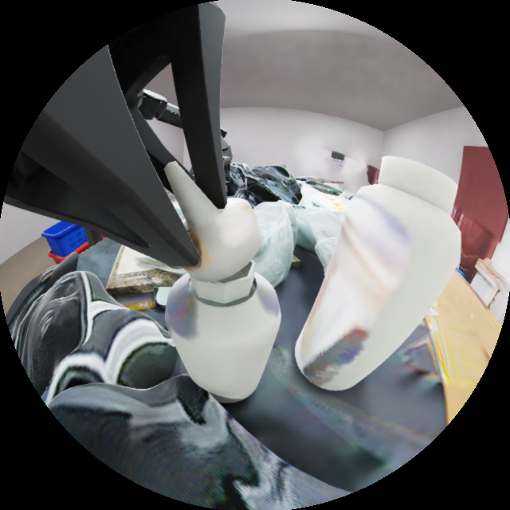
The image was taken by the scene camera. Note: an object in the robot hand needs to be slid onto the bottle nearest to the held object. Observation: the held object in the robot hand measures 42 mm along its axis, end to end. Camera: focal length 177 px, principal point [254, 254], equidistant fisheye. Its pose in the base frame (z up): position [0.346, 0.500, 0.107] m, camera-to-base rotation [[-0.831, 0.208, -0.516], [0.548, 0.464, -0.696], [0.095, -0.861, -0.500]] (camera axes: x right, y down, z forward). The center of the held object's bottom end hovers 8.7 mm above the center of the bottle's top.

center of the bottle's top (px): [222, 263]
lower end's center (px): [222, 246]
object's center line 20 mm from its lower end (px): [198, 211]
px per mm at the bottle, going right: 2.1
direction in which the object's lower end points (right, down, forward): [0.34, 0.63, 0.70]
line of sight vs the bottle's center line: 57 degrees
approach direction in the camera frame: [-0.09, 0.86, 0.50]
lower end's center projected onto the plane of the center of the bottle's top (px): [222, 263]
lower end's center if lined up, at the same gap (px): [222, 246]

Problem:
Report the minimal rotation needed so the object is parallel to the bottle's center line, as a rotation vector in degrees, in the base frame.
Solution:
[0, -30, 0]

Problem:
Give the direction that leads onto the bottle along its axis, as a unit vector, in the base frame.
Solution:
[0.00, 0.00, -1.00]

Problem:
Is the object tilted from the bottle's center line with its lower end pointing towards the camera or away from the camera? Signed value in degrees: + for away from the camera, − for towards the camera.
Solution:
14

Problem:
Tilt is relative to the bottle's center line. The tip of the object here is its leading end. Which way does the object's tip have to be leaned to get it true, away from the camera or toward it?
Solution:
Toward

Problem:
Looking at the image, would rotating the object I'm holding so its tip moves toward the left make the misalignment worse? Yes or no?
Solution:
No

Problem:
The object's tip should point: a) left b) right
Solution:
a
